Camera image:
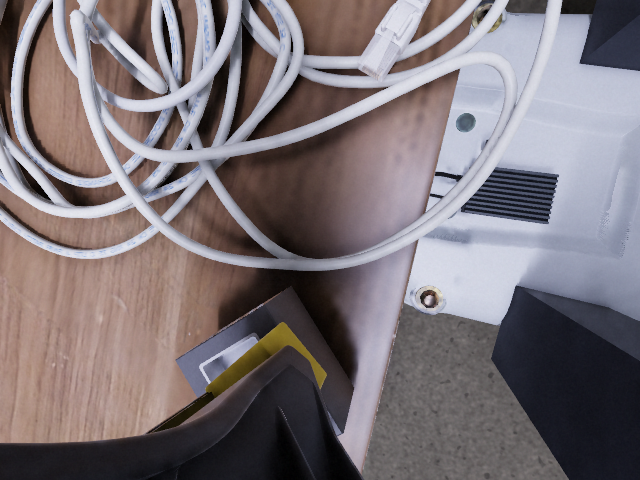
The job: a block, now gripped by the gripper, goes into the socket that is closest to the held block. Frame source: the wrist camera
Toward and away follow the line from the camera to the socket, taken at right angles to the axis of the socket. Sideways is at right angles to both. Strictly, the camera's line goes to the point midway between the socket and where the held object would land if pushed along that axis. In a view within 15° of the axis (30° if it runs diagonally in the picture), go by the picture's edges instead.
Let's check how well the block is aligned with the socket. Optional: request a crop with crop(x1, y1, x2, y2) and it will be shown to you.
crop(90, 140, 430, 480)
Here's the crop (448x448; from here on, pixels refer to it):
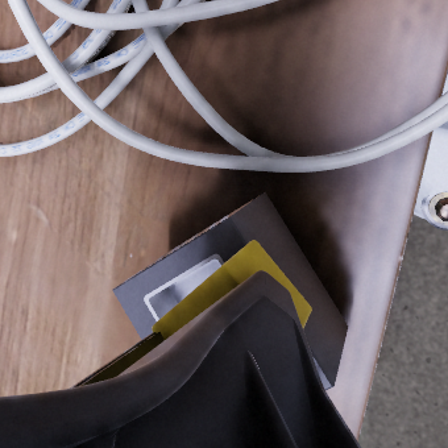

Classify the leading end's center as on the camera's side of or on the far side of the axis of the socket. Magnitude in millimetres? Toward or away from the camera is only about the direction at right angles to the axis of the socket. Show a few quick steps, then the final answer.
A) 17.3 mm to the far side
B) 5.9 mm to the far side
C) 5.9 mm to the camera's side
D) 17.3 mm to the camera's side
Leading end at (252, 299), socket at (204, 317)
Gap along the axis ≈ 5.0 mm
Pushed straight in, it lands at (257, 292)
Its miss has a component of 54.1 px towards the camera
Scale that way ≈ 3.12 px/mm
Offset = 54.1 / 3.12 = 17.3 mm
Answer: D

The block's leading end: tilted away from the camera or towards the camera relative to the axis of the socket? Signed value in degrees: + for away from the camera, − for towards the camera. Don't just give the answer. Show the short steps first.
Leading end at (252, 299)
10 mm back along its center line: (240, 314)
If it were straight, that would be at (240, 315)
The difference has a component of 0.7 px towards the camera
At about 3.53 px/mm, that's 0.7 / 3.53 = 0.2 mm
Its back end leans asin(0.2 / 10) = 1° that way, so its leading end points away from the camera
Answer: +1

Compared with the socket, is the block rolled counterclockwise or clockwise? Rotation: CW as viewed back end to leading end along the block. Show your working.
Across its leading end, its midline runs from (223, 264) to (281, 335)
Matched to the socket, that would run from (229, 260) to (275, 338)
So it's rolled about 9° counterclockwise
Answer: Counterclockwise

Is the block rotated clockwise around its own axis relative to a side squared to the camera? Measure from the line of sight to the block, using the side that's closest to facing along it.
Yes
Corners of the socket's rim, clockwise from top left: (147, 299), (216, 257), (264, 336), (193, 375)
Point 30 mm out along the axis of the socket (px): (153, 374)
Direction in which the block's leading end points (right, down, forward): [0.21, -0.04, 0.98]
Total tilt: 2°
